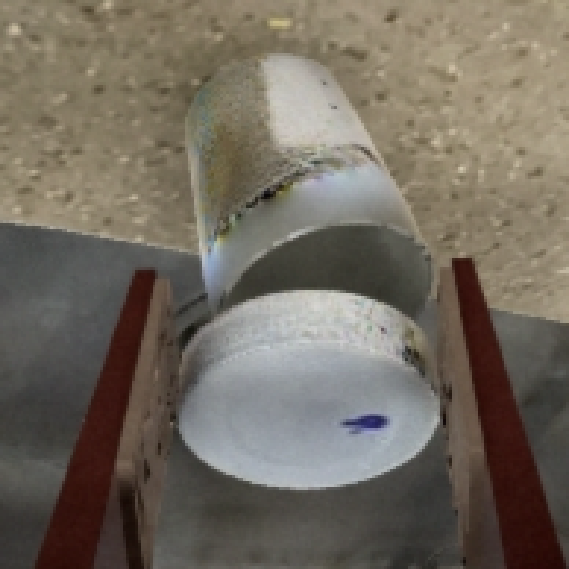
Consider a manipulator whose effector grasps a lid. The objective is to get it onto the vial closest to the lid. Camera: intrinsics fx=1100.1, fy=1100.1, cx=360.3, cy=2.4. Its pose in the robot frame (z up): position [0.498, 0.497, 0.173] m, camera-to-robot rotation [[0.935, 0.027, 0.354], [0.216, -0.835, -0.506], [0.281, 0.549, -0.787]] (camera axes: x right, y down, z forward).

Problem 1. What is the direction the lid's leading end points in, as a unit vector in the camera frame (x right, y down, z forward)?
[-0.04, -0.61, 0.79]
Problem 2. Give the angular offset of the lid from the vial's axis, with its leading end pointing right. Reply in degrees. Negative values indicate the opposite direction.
+14
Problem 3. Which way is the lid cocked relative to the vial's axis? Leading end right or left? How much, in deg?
14 degrees right
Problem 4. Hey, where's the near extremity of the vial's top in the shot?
[305, 229]
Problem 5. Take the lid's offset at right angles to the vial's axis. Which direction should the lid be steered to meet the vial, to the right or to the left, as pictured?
It should be steered to the right.
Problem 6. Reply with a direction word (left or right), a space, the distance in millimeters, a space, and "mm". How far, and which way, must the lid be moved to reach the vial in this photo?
right 6.4 mm
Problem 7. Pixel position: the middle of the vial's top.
[328, 304]
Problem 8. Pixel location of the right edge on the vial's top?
[435, 266]
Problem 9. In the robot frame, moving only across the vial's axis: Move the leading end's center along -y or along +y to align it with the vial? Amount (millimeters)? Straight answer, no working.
7.4 mm +y
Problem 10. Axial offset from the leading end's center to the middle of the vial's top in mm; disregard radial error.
7.1 mm
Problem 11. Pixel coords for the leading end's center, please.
[308, 368]
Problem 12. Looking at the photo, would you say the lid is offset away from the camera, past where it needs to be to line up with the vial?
Yes
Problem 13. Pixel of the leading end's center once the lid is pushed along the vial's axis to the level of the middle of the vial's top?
[298, 335]
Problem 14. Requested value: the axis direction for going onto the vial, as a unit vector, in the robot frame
[0.00, 0.00, -1.00]
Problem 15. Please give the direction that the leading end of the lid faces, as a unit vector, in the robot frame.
[0.22, 0.11, -0.97]
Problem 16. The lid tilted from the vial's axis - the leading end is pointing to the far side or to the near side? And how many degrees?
1 degree to the near side
